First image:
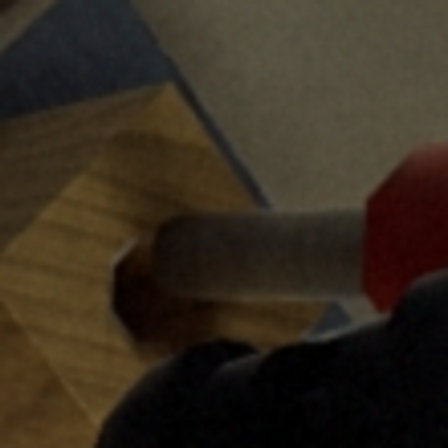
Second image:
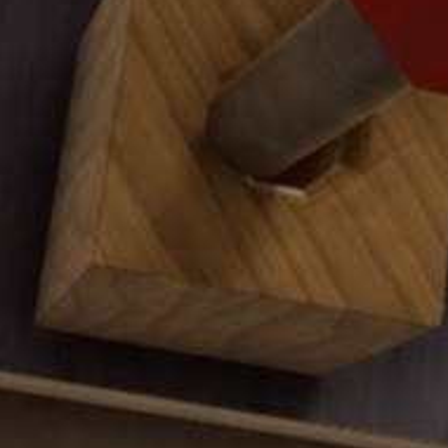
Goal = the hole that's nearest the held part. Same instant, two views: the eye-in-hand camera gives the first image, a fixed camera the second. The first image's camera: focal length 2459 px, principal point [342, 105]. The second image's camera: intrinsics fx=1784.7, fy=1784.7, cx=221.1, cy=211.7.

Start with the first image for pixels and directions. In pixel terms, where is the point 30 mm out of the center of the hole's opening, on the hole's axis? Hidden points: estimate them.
[363, 265]
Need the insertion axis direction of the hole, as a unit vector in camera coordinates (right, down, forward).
[-0.64, 0.13, 0.75]
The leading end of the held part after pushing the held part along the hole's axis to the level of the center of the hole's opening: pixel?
[178, 256]
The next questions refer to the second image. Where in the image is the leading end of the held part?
[252, 129]
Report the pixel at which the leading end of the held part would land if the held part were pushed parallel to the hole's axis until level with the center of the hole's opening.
[249, 131]
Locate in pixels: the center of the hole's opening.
[292, 123]
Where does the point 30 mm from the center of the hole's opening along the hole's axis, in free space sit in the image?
[412, 12]
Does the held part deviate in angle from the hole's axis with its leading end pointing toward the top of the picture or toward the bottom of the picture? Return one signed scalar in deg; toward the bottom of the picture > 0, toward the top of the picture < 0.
0
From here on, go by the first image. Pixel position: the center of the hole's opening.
[165, 290]
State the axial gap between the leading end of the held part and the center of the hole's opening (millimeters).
1.0
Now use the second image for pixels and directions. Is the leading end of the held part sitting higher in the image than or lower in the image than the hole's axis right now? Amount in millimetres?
1.0 mm lower
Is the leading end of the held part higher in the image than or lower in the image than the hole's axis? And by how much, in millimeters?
1.0 mm lower
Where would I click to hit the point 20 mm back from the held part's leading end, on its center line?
[346, 60]
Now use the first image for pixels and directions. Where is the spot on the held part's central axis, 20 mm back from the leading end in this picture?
[303, 254]
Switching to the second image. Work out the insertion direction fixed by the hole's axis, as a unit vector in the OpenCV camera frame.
[-0.23, 0.21, 0.95]
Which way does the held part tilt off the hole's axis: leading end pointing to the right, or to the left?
left
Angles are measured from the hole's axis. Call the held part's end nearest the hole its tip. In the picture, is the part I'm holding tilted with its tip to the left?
Yes
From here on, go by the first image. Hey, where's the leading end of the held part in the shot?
[184, 255]
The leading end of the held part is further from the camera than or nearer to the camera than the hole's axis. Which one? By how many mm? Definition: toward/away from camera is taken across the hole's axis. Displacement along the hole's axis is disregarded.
2.1 mm further
